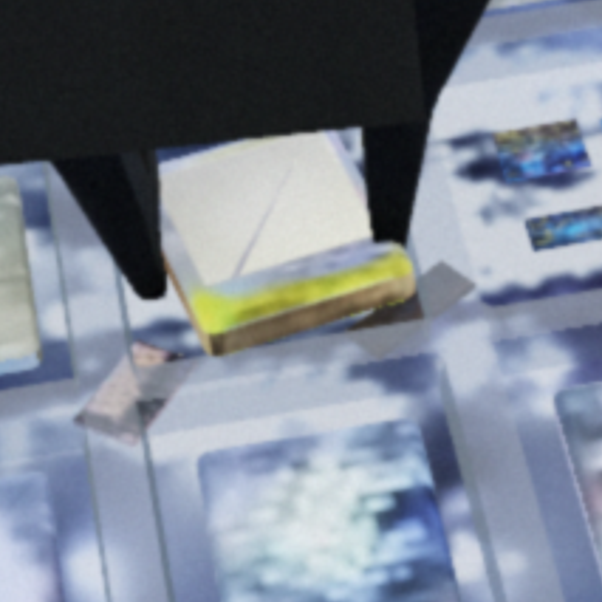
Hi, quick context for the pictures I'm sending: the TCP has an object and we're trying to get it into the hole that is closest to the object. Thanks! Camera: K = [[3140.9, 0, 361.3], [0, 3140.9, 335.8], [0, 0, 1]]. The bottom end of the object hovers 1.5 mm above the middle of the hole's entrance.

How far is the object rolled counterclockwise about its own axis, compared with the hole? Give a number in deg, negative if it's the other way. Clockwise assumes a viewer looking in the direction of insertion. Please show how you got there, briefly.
Across its leading end, its midline runs from (169, 281) to (373, 218)
Matched to the hole, that would run from (165, 268) to (378, 231)
So it's rolled about 11° counterclockwise
Answer: 11

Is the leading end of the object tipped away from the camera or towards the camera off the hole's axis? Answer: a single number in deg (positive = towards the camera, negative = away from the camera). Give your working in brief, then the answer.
If it were straight, the object would be seen about 46° from end-on
It's seen about 49° from end-on
Its top leans 49 - 46 = 3° away from the camera, so its leading end points towards the camera
Answer: 3

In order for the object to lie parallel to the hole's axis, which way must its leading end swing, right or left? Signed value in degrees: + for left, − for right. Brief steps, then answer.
Leading end at (271, 249)
10 mm back along its center line: (262, 186)
If it were straight, that would be at (264, 190)
The difference has a component of 1.2 px left
At about 8.41 px/mm, that's 1.2 / 8.41 = 0.1 mm
Its top leans asin(0.1 / 10) = 1° that way, so its leading end points right
Answer: 1

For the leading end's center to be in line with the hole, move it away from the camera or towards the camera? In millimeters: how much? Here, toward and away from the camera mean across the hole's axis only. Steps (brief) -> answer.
Leading end at (271, 249), hole at (254, 210)
Gap along the axis ≈ 1.5 mm
Pushed straight in, it lands at (273, 258)
Its miss has a component of 49.9 px towards the camera
Scale that way ≈ 5.68 px/mm
Offset = 49.9 / 5.68 = 8.8 mm
Answer: 8.8 mm away

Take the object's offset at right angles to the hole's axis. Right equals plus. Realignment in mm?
-1.6 mm

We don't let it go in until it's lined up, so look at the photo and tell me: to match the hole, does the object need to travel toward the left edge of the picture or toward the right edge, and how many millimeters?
Toward the left edge, 1.6 mm

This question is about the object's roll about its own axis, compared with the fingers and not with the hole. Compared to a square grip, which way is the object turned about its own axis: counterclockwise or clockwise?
Counterclockwise

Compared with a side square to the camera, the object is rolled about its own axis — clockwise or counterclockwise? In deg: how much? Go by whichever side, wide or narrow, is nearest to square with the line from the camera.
13 degrees counterclockwise
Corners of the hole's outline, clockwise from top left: (87, 111), (368, 65), (433, 317), (129, 369)
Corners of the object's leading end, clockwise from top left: (130, 202), (329, 142), (420, 299), (210, 365)
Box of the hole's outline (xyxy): [87, 65, 433, 369]
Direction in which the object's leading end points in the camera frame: [0.09, 0.73, 0.68]
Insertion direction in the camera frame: [0.07, 0.69, 0.72]
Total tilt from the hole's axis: 4 degrees
